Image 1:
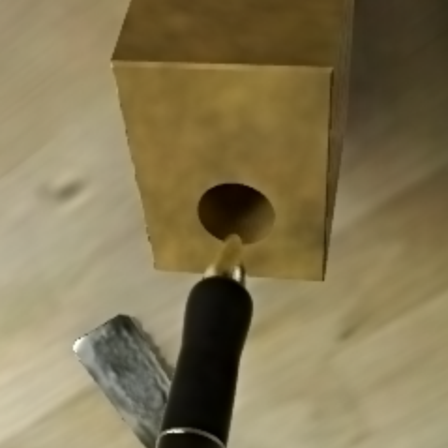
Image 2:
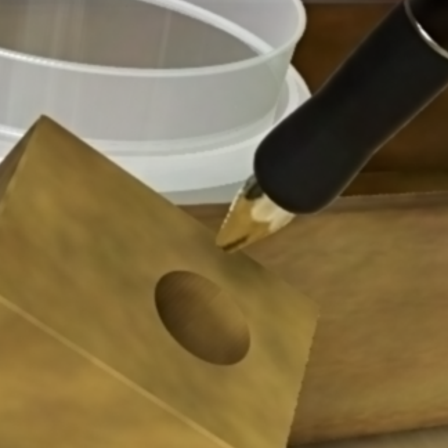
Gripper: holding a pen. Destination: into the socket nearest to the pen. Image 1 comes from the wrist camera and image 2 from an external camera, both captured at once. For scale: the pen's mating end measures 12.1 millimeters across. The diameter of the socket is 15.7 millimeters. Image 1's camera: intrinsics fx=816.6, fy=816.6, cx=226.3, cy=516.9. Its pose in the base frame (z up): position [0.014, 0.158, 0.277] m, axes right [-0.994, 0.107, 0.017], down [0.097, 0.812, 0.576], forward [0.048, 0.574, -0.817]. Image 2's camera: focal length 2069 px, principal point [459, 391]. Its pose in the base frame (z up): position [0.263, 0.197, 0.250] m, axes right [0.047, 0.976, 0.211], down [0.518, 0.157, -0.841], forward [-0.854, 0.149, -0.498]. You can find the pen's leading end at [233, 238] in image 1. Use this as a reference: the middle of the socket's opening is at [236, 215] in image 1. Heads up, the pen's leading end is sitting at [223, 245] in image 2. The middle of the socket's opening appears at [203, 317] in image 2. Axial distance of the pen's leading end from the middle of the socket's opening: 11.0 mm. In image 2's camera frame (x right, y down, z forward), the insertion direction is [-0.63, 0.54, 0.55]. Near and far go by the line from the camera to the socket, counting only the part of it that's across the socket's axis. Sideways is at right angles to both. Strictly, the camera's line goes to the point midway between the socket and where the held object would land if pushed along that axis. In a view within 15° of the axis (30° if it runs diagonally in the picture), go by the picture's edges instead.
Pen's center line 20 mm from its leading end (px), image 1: [216, 321]
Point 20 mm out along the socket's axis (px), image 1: [220, 291]
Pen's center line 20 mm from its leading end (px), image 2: [312, 155]
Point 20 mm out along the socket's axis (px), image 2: [288, 232]
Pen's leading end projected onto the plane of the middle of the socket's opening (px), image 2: [177, 292]
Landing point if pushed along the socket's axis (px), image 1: [242, 197]
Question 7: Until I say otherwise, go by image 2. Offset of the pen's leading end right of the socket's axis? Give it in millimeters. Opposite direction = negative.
-4.9
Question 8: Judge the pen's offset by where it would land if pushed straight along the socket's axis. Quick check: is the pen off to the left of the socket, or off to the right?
It's off to the left.
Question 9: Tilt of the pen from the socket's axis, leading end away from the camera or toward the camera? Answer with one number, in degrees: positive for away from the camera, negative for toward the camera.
0
